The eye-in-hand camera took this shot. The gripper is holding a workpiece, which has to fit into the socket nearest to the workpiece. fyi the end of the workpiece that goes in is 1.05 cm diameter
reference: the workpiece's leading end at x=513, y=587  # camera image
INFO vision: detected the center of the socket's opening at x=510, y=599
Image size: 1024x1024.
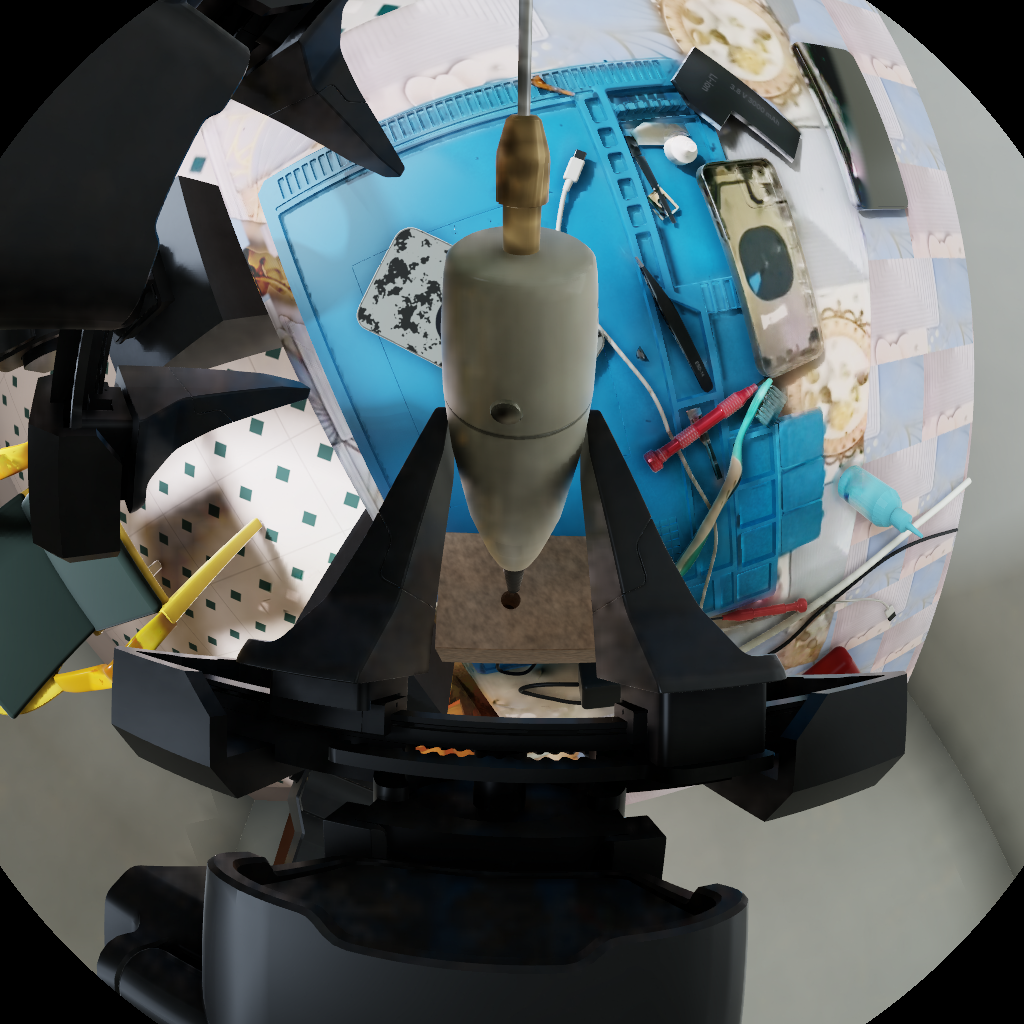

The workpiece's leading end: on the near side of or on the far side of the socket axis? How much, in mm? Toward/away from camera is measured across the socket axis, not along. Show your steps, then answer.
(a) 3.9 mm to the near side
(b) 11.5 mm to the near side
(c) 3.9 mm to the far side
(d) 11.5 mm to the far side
Leading end at x=513, y=587, socket at x=510, y=599
Gap along the axis ≈ 34.0 mm
Pushed straight in, it lands at x=508, y=605
Its miss has a component of 6.4 px to the near side
Scale that way ≈ 1.65 px/mm
Offset = 6.4 / 1.65 = 3.9 mm
Final answer: a
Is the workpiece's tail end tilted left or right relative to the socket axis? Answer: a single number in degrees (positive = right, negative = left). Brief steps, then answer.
Leading end at x=513, y=587
50 mm back along its center line: x=514, y=542
If it were straight, that would be at x=523, y=547
The difference has a component of 10.1 px left
At about 2.53 px/mm, that's 10.1 / 2.53 = 4.0 mm
Its tail end leans asin(4.0 / 50) = 5° that way, so its leading end points right
Final answer: -5
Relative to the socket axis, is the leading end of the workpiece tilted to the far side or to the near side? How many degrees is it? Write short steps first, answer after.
Leading end at x=513, y=587
50 mm back along its center line: x=514, y=542
If it were straight, that would be at x=523, y=547
The difference has a component of 2.9 px to the far side
At about 2.3 px/mm, that's 2.9 / 2.3 = 1.3 mm
Its tail end leans asin(1.3 / 50) = 1° that way, so its leading end points to the near side
Final answer: 1 degree to the near side
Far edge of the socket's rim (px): x=513, y=590
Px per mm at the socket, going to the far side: 1.6
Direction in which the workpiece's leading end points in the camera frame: [-0.01, 0.51, 0.86]
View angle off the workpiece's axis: 21 degrees
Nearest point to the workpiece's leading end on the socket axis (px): x=515, y=580
